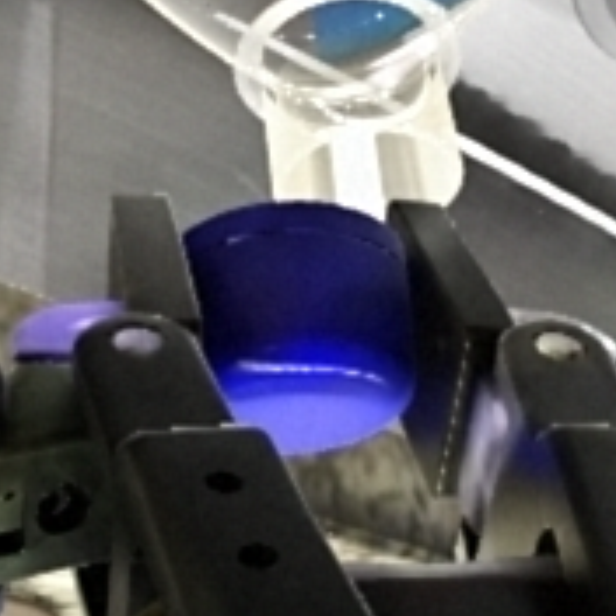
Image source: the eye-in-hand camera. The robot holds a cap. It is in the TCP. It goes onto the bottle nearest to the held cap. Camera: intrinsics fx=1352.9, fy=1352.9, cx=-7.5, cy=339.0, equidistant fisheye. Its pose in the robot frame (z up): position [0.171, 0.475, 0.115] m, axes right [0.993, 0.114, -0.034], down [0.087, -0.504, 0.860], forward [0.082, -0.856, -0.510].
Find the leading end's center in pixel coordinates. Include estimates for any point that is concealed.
(282, 264)

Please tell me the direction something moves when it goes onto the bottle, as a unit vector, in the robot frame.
[0.00, 0.00, -1.00]

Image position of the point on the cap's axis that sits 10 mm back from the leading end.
(288, 338)

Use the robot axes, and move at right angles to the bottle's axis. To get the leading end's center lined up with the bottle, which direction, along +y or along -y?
-y

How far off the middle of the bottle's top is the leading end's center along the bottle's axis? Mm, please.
15.2 mm

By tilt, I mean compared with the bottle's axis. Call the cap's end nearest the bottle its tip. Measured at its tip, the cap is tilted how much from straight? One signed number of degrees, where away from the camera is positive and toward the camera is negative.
-4°

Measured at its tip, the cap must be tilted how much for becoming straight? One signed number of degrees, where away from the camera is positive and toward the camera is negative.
+4°

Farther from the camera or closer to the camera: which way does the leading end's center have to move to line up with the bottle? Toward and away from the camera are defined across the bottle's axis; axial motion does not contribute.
Farther

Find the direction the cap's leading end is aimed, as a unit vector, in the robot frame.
[-0.02, 0.07, -1.00]

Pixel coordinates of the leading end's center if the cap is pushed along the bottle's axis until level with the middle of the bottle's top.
(271, 165)

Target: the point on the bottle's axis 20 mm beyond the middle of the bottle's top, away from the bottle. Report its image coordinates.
(387, 313)

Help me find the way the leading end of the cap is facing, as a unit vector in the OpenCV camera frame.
[0.02, -0.89, 0.45]

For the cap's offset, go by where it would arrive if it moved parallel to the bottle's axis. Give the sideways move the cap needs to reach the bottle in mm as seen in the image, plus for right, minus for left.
+12.2 mm

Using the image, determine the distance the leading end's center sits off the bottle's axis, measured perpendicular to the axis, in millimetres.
13.7
